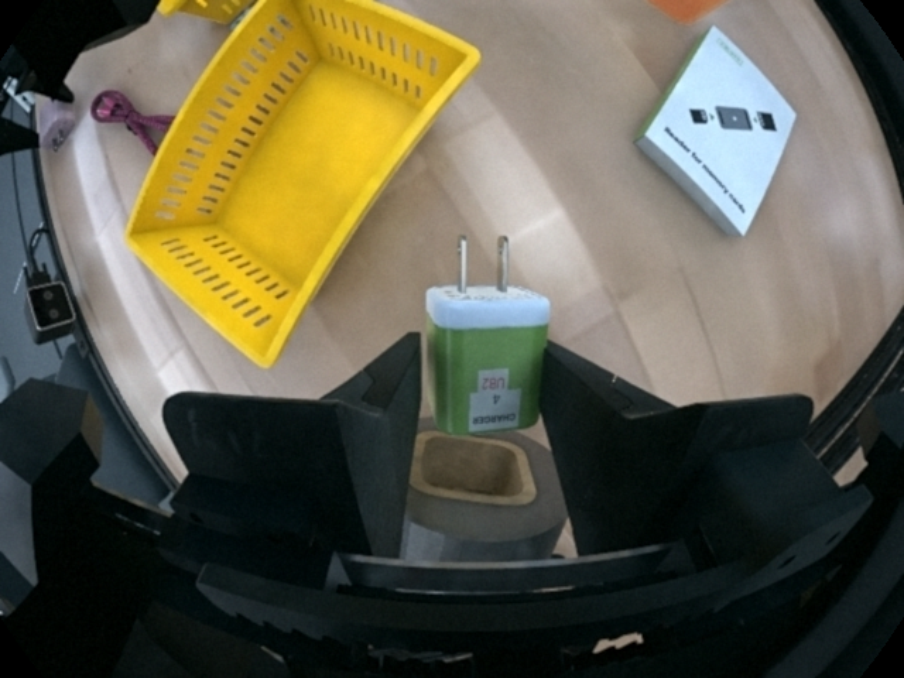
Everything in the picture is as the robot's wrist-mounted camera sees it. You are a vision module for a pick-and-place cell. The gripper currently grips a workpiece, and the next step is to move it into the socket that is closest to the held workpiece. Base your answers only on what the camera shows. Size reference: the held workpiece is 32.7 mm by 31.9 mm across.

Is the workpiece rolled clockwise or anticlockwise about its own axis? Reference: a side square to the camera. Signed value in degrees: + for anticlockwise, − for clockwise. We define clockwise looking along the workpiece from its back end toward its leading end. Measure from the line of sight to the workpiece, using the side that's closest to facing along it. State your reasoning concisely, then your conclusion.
Across its leading end, its midline runs from [432, 416] to [526, 407]
Square to the camera, that would run from [432, 409] to [529, 413]
So it's rolled about 16° anticlockwise
Answer: 16

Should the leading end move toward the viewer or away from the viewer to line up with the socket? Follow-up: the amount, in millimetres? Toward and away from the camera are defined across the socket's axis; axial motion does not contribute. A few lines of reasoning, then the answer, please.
Leading end at [481, 412], socket at [471, 464]
Gap along the axis ≈ 20.6 mm
Pushed straight in, it lands at [469, 464]
Its miss has a component of 0.6 px toward the viewer
Scale that way ≈ 1.48 px/mm
Offset = 0.6 / 1.48 = 0.4 mm
Answer: 0.4 mm away

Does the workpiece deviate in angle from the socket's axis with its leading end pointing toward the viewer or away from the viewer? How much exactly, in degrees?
4° away

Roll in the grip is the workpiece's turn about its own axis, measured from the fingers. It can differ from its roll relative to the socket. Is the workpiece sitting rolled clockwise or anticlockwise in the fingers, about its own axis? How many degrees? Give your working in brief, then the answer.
Across its leading end, its midline runs from [432, 416] to [526, 407]
Square in the fingers, that would run from [432, 411] to [529, 411]
So it's rolled about 12° anticlockwise
Answer: 12° anticlockwise

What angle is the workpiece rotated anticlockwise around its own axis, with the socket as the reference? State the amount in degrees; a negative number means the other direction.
13

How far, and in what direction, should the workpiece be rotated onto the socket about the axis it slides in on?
13 degrees clockwise
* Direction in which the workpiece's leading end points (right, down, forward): [0.00, 0.96, 0.28]
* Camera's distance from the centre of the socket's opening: 13.1 cm
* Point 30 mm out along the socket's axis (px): [488, 385]
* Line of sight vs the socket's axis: 58°
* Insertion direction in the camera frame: [-0.16, 0.96, 0.23]
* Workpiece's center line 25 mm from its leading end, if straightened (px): [495, 338]
